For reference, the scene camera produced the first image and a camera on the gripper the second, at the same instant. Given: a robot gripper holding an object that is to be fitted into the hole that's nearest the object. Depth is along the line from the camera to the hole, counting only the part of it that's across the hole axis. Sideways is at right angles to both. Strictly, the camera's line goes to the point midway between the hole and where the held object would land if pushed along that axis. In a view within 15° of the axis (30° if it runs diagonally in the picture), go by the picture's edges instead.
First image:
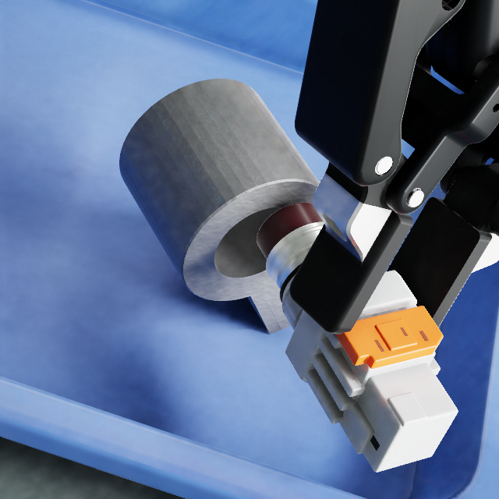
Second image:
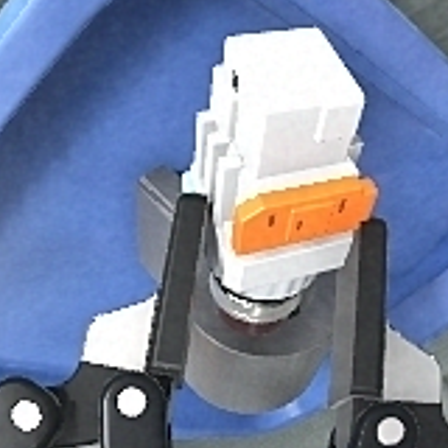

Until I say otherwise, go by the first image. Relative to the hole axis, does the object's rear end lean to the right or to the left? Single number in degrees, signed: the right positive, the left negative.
-1
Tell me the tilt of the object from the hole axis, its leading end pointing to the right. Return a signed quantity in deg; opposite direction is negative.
1
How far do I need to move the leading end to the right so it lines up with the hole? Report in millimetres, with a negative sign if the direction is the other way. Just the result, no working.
-10.0
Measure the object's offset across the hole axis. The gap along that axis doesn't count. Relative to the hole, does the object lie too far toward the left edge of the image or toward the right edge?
It lies too far toward the right edge.
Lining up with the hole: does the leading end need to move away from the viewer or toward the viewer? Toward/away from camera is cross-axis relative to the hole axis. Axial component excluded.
away
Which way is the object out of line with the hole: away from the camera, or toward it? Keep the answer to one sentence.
It is out of line toward the camera.
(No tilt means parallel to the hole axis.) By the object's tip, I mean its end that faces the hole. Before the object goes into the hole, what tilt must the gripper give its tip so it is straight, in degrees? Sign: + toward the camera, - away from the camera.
-2°
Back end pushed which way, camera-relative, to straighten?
Toward the camera.
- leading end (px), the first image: (286, 224)
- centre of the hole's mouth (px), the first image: (258, 243)
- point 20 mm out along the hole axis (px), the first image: (289, 290)
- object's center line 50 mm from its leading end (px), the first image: (367, 353)
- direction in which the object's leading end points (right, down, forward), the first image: [-0.43, -0.73, 0.54]
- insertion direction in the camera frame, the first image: [-0.44, -0.70, 0.56]
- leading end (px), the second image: (252, 302)
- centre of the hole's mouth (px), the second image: (265, 276)
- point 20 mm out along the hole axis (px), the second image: (275, 237)
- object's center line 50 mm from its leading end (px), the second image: (276, 181)
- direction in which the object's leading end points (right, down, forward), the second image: [-0.13, 0.71, 0.69]
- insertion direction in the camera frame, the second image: [-0.15, 0.68, 0.72]
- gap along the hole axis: 1.7 mm
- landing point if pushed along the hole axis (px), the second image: (252, 305)
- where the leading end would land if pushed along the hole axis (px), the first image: (284, 220)
